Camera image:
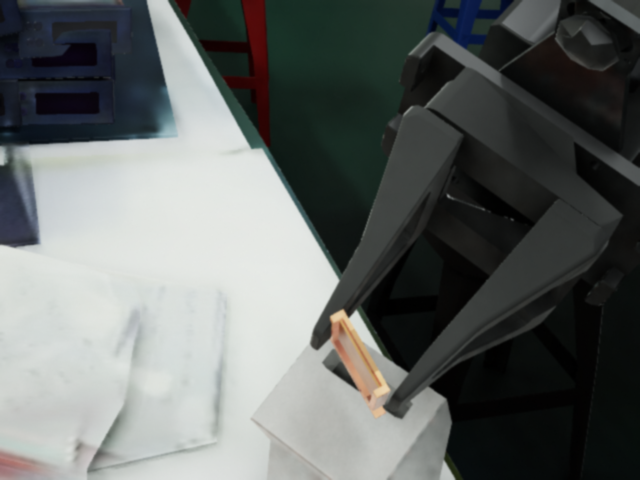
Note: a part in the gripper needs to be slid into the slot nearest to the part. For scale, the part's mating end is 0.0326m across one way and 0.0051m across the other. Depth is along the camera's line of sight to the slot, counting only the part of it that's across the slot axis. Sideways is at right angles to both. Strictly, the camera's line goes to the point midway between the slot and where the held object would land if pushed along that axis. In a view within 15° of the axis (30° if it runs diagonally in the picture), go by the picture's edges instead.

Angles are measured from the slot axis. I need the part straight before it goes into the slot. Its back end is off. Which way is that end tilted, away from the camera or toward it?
Toward the camera.

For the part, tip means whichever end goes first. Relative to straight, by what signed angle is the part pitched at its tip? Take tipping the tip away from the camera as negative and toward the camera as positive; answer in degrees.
-11°

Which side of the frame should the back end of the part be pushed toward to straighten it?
Left

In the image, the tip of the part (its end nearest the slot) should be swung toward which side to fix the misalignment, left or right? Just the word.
right

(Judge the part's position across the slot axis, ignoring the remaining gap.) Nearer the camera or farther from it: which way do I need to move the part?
Farther from it.

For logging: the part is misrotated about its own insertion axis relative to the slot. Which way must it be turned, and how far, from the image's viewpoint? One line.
counterclockwise 23 degrees

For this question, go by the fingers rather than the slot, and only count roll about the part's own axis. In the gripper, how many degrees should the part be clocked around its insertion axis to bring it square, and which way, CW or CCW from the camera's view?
22° CCW

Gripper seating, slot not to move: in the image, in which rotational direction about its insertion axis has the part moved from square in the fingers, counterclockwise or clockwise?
Clockwise

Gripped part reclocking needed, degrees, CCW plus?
+22°

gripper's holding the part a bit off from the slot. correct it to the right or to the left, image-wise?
to the right
